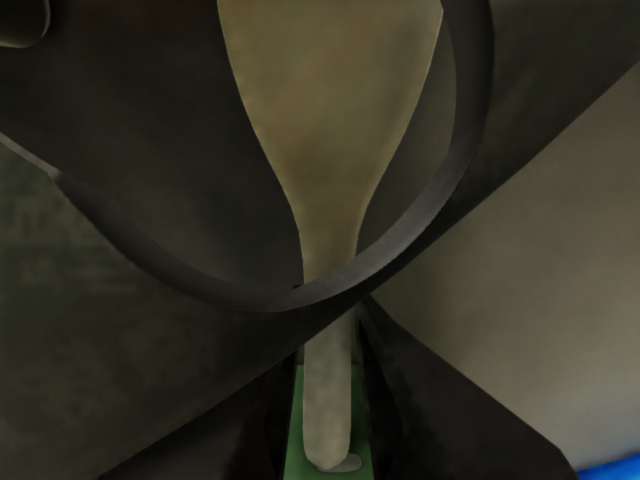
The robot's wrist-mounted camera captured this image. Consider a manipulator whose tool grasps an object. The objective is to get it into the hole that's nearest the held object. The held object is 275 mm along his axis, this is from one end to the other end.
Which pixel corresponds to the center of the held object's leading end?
x=326, y=460
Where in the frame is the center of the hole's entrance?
x=338, y=462
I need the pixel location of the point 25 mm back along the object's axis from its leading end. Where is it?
x=326, y=427
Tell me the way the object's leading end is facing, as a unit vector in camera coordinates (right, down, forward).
[0.00, 0.97, 0.24]
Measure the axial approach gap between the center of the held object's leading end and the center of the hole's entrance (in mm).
1.2
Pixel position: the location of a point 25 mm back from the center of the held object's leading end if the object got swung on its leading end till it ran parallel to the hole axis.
x=326, y=432
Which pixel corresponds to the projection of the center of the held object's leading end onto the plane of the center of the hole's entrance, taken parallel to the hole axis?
x=326, y=461
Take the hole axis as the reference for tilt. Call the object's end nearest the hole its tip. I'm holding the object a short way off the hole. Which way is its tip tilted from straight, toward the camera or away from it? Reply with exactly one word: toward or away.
toward
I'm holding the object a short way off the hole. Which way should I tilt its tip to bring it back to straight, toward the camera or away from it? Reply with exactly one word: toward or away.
away
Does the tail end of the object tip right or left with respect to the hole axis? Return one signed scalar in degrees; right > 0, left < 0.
-1
